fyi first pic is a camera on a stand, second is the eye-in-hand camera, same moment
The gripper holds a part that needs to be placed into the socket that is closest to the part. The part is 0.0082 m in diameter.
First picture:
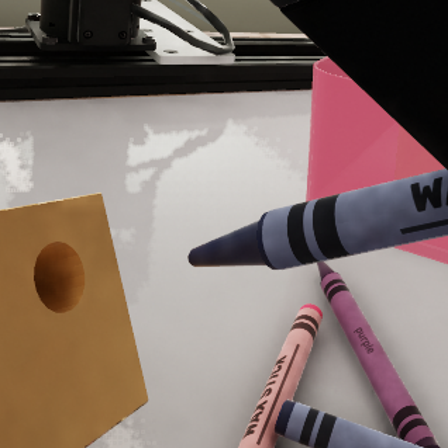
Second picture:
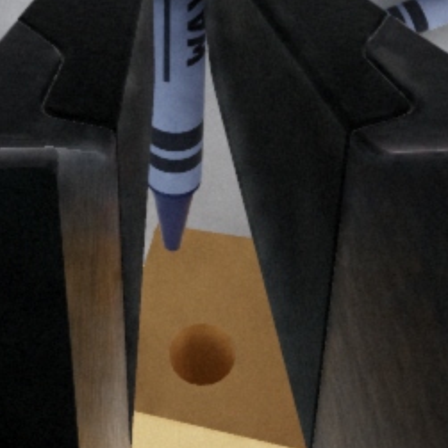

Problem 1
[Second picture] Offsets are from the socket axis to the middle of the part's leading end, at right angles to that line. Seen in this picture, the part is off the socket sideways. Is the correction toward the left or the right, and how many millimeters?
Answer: Toward the right, 1.9 mm

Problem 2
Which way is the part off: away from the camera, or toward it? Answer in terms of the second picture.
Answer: away

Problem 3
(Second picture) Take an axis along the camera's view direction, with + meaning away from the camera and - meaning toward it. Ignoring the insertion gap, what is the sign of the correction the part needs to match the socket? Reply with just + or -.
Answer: -

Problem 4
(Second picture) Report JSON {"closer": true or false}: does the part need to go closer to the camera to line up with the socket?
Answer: {"closer": true}

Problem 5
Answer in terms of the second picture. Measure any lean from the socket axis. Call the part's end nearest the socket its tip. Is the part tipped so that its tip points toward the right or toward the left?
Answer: Its tip points toward the left.
